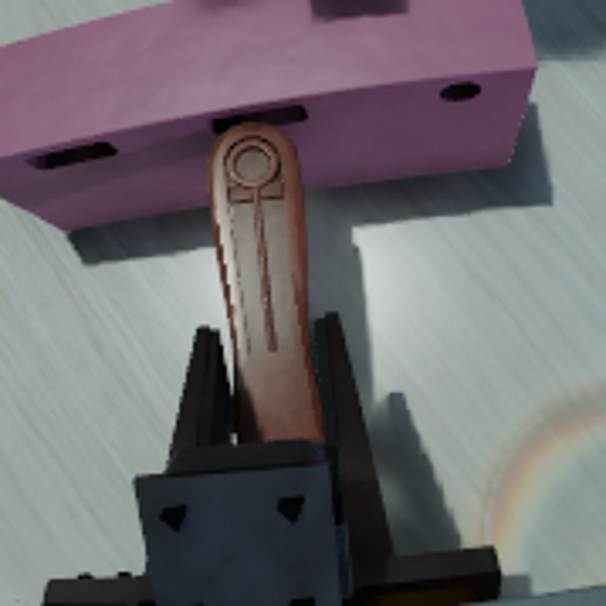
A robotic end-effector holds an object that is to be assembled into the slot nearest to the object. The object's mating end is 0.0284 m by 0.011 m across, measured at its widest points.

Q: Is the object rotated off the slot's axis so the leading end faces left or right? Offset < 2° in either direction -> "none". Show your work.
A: Leading end at (249, 126)
50 mm back along its center line: (265, 281)
If it were straight, that would be at (264, 281)
The difference has a component of 0.9 px right
At about 3.38 px/mm, that's 0.9 / 3.38 = 0.3 mm
Its tail end leans asin(0.3 / 50) = 0° that way
Final answer: none
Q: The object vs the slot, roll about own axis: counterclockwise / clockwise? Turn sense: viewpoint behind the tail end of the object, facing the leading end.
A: clockwise
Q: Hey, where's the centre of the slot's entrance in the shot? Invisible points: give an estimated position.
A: (257, 120)
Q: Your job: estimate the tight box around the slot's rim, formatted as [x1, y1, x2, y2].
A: [206, 105, 308, 134]
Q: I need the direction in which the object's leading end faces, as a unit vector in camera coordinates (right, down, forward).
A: [-0.09, -0.99, 0.10]
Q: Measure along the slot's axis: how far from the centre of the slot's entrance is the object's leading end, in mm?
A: 0.2 mm
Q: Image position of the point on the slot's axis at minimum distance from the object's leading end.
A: (257, 120)
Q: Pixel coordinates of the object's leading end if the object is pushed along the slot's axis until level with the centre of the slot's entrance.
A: (249, 125)
